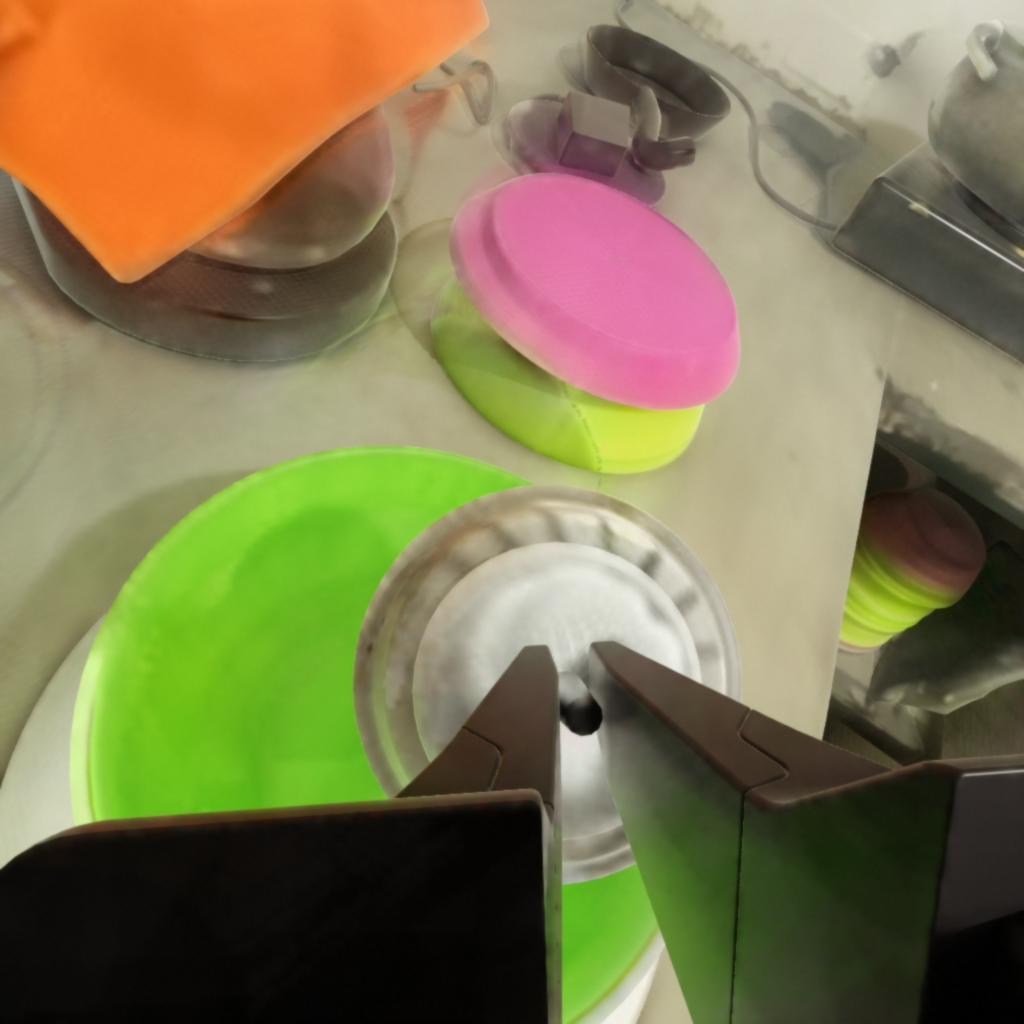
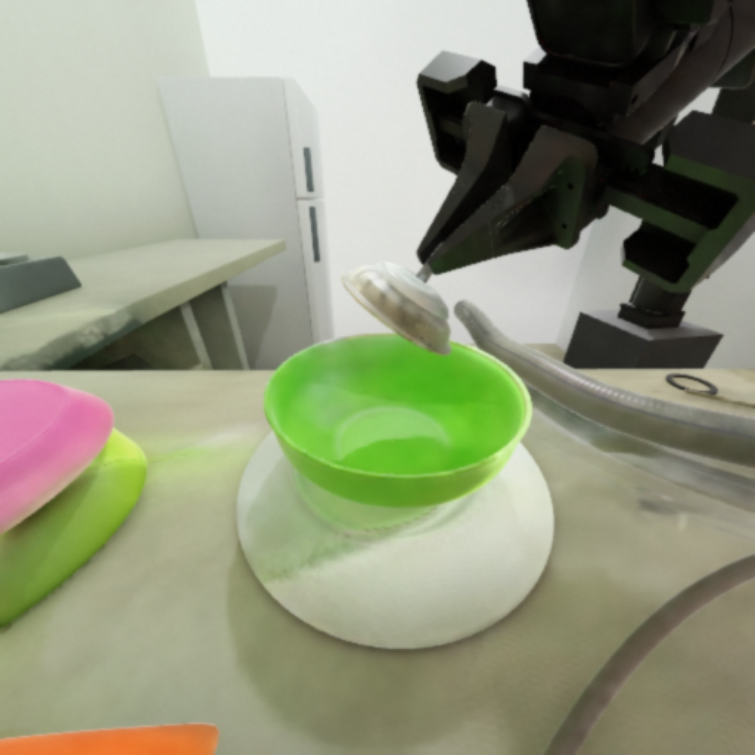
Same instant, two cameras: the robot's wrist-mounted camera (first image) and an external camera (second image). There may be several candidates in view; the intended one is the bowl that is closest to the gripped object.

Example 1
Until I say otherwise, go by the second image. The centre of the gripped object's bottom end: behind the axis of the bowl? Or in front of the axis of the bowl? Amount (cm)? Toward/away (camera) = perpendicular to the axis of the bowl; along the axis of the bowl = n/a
1.77 cm behind

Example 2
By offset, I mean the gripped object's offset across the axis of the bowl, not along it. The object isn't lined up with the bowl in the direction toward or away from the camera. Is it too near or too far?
Too far

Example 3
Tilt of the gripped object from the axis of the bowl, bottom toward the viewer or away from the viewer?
Toward

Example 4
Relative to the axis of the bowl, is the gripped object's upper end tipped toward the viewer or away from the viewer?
Away

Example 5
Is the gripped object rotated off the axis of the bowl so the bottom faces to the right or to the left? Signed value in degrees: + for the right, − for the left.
-33

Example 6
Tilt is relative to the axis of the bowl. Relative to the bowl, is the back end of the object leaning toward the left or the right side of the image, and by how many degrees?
Toward the right side, 33 degrees
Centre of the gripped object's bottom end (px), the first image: (549, 676)
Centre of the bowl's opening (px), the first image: (436, 687)
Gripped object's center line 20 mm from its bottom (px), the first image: (561, 690)
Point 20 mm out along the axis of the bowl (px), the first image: (459, 657)
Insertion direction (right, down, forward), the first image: [-0.35, 0.55, 0.76]
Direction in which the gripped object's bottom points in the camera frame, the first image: [-0.05, 0.12, 0.99]
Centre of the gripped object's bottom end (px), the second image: (397, 312)
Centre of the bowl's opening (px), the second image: (395, 380)
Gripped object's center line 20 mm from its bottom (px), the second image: (416, 285)
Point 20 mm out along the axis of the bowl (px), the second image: (396, 351)
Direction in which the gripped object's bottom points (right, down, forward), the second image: [-0.55, 0.73, 0.41]
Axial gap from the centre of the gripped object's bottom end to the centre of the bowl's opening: 3.81 cm
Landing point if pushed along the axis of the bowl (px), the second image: (395, 367)
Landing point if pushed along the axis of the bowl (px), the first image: (491, 730)
